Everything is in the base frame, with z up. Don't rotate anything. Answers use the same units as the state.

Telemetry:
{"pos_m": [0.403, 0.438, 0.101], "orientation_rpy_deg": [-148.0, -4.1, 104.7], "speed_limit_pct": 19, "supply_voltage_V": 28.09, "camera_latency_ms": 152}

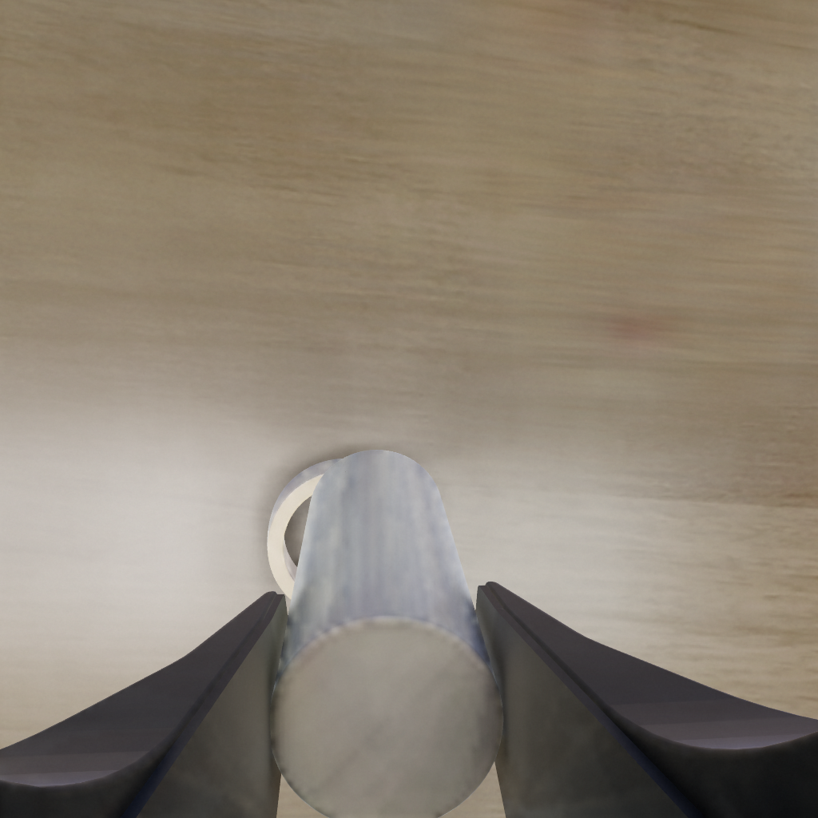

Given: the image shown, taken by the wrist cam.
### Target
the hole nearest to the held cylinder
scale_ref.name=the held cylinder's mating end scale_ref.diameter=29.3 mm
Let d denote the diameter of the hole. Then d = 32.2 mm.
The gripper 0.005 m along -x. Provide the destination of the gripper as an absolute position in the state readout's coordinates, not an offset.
[0.398, 0.438, 0.101]
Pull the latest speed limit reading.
19%
